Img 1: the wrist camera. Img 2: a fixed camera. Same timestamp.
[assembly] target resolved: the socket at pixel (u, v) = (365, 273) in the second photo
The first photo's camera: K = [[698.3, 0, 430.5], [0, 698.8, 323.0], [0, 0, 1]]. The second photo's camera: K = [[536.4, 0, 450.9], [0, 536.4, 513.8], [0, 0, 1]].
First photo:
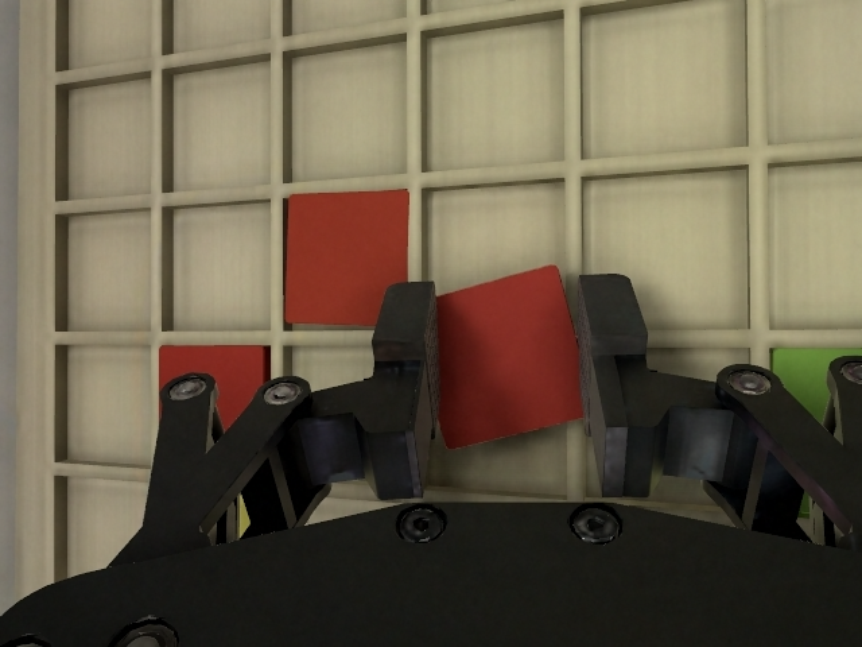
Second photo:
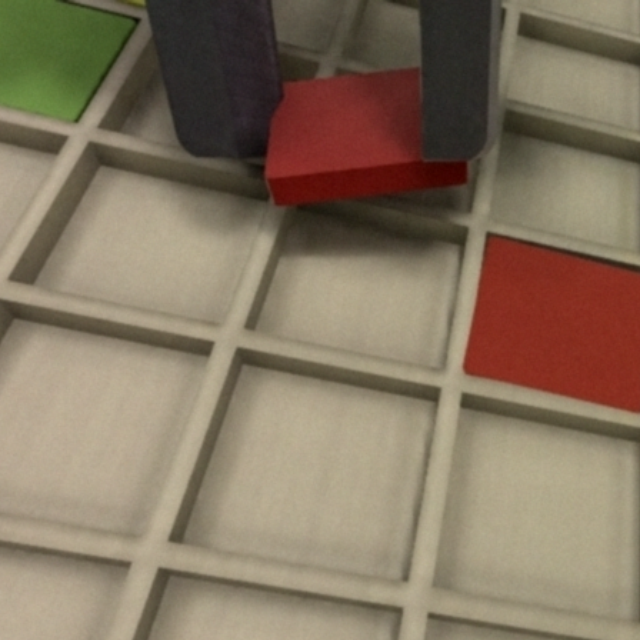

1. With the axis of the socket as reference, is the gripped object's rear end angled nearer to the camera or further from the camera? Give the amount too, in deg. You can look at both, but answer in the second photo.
Further, 10 deg
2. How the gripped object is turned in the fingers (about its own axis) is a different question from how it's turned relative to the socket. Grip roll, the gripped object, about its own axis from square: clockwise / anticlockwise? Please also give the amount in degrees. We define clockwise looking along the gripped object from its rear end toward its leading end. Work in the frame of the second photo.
Anticlockwise, 13 deg
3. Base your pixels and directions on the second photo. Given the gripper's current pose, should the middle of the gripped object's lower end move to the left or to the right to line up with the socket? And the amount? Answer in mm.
Left, 1 mm
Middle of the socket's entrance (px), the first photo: [491, 256]
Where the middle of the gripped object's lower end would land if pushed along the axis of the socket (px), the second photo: [368, 182]
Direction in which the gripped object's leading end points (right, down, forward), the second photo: [0.05, 0.50, 0.86]
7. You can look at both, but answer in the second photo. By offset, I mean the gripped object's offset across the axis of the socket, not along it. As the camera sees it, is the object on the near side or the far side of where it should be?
the far side
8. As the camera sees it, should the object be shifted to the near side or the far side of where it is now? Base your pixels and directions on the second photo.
the near side
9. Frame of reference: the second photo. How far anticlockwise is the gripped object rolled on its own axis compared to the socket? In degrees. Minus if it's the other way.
14
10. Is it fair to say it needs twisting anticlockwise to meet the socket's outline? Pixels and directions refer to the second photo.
No
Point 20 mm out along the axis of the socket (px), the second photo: [363, 128]
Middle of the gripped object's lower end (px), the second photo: [368, 145]
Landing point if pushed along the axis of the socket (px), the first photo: [507, 355]
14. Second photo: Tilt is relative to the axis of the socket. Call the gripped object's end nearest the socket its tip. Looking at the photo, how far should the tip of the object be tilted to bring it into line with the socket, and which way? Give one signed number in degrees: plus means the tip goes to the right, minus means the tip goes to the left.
-10°
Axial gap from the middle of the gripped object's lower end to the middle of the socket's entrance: 6 mm
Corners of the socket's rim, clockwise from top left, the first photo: [420, 187], [565, 176], [566, 330], [421, 331]
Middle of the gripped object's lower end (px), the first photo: [500, 356]
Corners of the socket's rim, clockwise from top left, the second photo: [292, 186], [469, 226], [445, 370], [242, 329]
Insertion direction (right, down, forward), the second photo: [-0.14, 0.36, 0.92]
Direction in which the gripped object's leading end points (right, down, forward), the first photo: [0.11, -0.12, 0.99]
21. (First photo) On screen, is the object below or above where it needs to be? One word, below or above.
below
